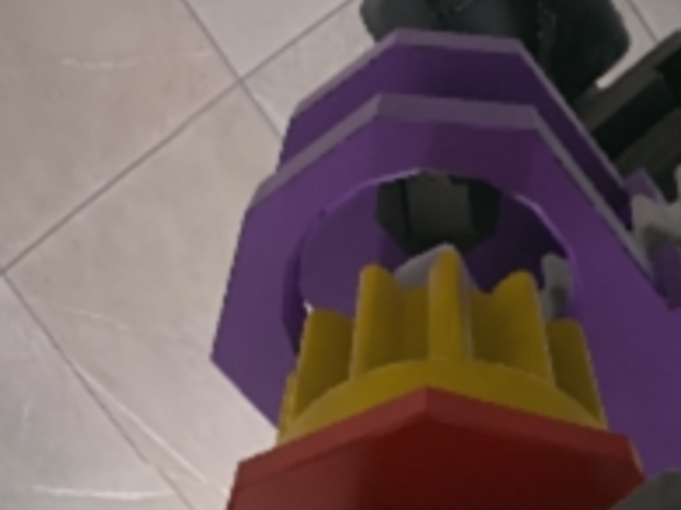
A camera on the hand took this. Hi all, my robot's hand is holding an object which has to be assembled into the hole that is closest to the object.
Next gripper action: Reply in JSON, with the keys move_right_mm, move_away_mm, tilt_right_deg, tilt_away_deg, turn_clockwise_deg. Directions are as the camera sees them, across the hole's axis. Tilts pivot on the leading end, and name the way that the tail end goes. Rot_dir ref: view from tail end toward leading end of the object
{"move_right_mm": -0.3, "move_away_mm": -0.4, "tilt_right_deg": -2, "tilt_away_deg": -2, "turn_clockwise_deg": 21}
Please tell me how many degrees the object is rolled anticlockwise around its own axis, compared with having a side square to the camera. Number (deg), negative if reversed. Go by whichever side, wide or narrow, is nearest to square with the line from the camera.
26
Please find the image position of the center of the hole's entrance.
(438, 203)
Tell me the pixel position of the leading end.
(437, 267)
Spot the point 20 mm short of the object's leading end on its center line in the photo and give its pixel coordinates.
(440, 368)
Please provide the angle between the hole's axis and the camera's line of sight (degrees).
22
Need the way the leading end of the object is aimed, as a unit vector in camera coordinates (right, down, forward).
[-0.06, -0.37, 0.93]
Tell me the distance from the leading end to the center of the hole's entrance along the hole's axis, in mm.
17.3
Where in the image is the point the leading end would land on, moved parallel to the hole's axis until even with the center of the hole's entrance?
(440, 206)
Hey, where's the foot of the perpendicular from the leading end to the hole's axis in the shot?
(435, 264)
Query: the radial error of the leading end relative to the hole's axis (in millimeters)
0.5
